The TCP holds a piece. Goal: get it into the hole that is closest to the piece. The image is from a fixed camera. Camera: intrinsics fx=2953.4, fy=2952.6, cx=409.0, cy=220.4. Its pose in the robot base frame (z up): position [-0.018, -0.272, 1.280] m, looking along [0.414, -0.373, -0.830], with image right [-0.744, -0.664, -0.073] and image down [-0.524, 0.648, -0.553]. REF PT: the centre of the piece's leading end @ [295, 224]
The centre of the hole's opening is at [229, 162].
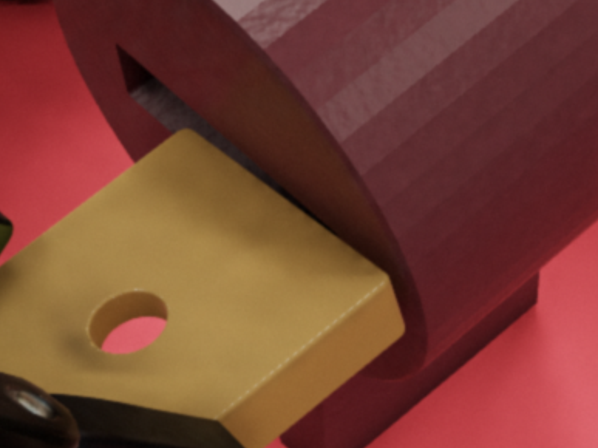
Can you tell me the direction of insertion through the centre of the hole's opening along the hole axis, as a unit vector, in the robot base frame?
[-0.09, -1.00, 0.00]

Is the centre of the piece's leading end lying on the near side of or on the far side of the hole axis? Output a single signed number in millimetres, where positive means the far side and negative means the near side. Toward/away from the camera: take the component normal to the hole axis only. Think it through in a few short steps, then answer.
Leading end at [295, 224], hole at [229, 162]
Gap along the axis ≈ 1.6 mm
Pushed straight in, it lands at [305, 216]
Its miss has a component of 25.2 px to the near side
Scale that way ≈ 2.53 px/mm
Offset = 25.2 / 2.53 = 10.0 mm
=> -10.0

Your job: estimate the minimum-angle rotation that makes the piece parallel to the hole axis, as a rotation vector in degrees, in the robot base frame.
[0, 0, 1]

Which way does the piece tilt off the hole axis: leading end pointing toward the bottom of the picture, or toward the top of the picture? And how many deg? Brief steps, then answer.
Leading end at [295, 224]
30 mm back along its center line: [102, 376]
If it were straight, that would be at [104, 379]
The difference has a component of 3.7 px toward the top of the picture
At about 8.6 px/mm, that's 3.7 / 8.6 = 0.4 mm
Its tail end leans asin(0.4 / 30) = 1° that way, so its leading end points toward the bottom of the picture
=> 1 degree down

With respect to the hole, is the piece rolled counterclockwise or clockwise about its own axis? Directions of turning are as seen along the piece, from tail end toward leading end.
Counterclockwise

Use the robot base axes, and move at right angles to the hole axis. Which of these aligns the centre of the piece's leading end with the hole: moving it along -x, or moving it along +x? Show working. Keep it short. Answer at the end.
Move toward the bottom of the picture ≈ -10.8 mm, along [-0.86, 0.08, -0.51]
Move to the far side ≈ 10.0 mm, along [0.51, -0.04, -0.86]
x: -10.8 × -0.86 + 10.0 × 0.51 = 14.4 mm
=> +x

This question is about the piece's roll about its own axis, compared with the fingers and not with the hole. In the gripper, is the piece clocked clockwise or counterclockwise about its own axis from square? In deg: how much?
10 degrees counterclockwise
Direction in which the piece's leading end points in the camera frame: [0.74, -0.59, 0.33]
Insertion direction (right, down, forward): [0.73, -0.60, 0.34]
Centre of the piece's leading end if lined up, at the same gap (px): [220, 170]
